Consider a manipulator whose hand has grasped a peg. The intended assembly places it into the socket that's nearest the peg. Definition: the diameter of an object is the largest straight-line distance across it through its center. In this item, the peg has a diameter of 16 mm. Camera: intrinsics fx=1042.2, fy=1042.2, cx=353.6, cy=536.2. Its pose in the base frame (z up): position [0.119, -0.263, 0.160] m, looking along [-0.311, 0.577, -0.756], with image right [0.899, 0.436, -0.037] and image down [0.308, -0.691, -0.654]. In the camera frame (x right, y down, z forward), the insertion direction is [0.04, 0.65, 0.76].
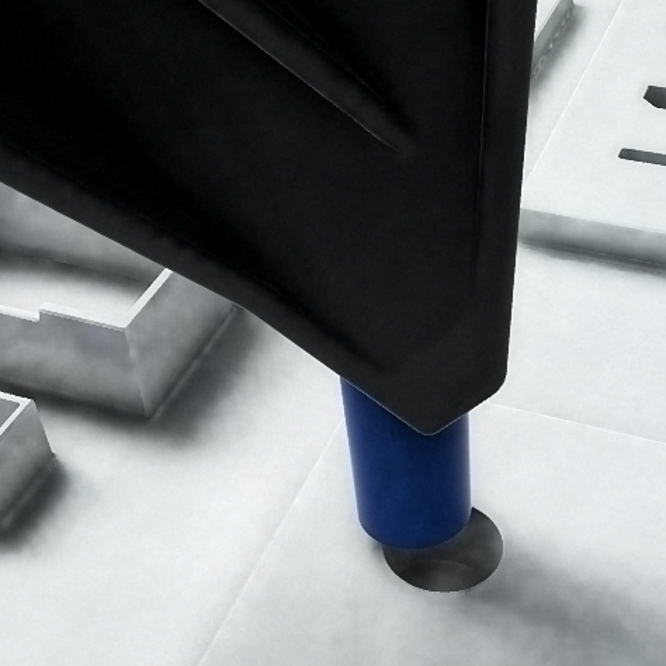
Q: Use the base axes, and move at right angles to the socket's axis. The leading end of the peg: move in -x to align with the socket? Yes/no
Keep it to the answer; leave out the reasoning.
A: no
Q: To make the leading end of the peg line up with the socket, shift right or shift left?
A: right
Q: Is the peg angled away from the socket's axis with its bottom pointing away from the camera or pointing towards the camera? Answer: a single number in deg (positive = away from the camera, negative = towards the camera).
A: -4.0
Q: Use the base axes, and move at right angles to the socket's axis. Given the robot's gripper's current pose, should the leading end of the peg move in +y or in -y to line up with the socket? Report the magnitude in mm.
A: -y, 1 mm
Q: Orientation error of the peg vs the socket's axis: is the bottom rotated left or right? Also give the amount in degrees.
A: right, 3.8°
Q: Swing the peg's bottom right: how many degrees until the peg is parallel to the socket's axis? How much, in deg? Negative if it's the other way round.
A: -3.8
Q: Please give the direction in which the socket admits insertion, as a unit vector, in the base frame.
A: [0.00, 0.00, -1.00]
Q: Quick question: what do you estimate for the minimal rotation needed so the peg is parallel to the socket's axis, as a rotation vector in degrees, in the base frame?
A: [2, 5, 0]
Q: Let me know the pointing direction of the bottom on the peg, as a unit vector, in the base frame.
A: [0.09, -0.04, -1.00]
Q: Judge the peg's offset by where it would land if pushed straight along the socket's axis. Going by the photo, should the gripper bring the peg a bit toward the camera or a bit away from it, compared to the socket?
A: A bit toward the camera, 3 mm.
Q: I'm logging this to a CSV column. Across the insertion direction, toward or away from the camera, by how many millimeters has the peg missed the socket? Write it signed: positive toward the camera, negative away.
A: -3
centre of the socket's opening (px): (442, 544)
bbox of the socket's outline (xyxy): [383, 500, 502, 591]
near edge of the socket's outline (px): (441, 591)
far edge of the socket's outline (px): (443, 500)
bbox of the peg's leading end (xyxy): [357, 473, 471, 551]
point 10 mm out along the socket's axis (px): (444, 495)
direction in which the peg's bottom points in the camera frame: [0.10, 0.71, 0.70]
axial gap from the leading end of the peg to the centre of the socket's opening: 3 mm
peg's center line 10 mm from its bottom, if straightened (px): (414, 460)
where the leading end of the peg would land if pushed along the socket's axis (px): (414, 526)
